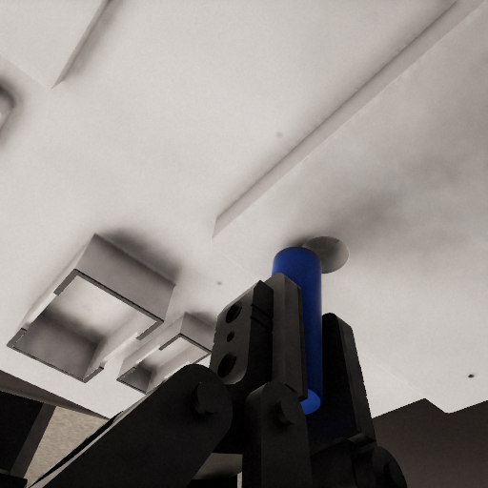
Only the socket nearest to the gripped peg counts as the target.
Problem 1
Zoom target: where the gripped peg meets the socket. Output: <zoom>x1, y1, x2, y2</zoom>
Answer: <zoom>190, 150, 370, 330</zoom>
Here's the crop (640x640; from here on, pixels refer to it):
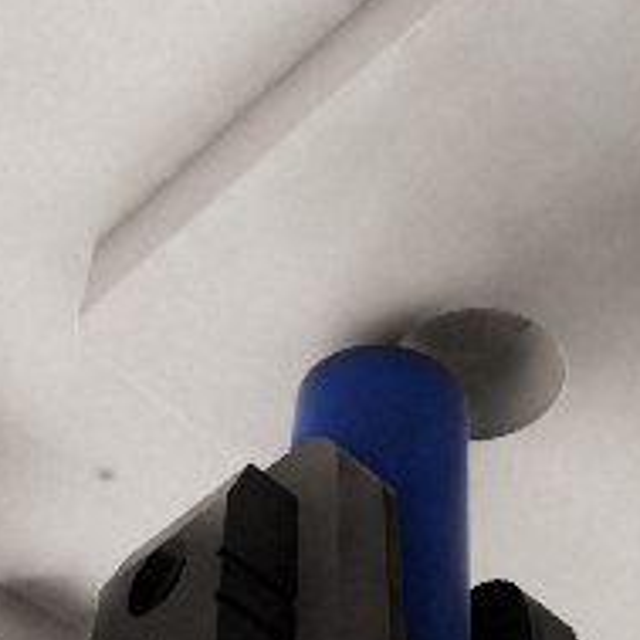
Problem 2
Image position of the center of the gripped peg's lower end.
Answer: (381, 405)
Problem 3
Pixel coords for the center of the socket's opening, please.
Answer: (475, 377)
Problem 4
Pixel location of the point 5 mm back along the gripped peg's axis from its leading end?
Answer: (379, 442)
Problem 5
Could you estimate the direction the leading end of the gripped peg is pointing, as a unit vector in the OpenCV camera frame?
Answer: [0.14, -0.65, 0.75]
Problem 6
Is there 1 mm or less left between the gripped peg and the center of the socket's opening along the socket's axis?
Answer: no
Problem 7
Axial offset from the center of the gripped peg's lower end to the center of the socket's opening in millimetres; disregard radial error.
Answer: 4.1 mm
